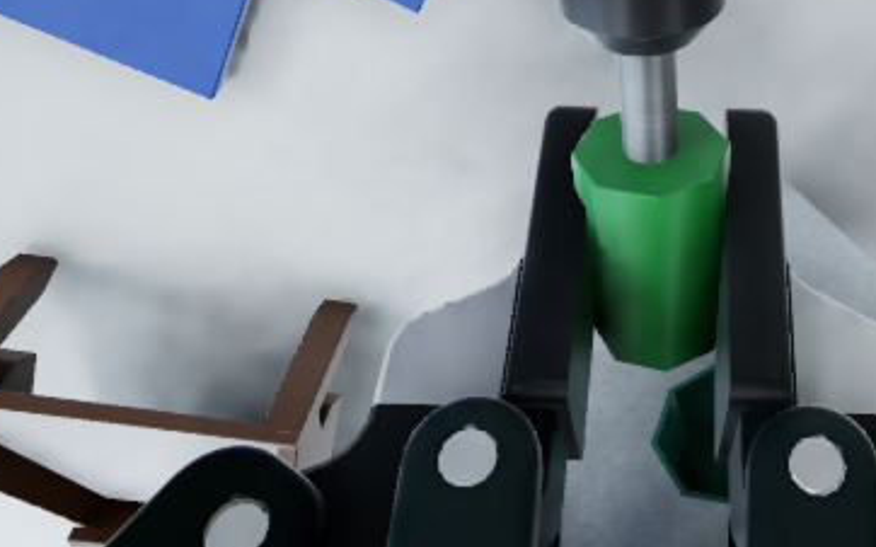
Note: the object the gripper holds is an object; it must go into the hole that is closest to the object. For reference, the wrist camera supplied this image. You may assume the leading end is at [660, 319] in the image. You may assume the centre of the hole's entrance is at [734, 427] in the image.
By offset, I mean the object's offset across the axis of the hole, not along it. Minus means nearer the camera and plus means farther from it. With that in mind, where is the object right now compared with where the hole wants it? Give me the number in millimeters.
+7.0 mm
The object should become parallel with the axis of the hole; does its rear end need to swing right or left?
Left
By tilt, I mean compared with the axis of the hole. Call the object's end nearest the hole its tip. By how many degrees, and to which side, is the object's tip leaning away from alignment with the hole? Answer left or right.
8 degrees, left
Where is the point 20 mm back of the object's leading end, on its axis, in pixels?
[654, 202]
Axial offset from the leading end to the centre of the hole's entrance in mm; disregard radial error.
17.3 mm
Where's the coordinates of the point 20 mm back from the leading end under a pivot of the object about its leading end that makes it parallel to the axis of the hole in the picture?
[630, 207]
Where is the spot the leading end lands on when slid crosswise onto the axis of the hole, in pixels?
[719, 349]
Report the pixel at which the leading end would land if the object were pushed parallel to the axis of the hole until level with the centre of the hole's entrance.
[681, 397]
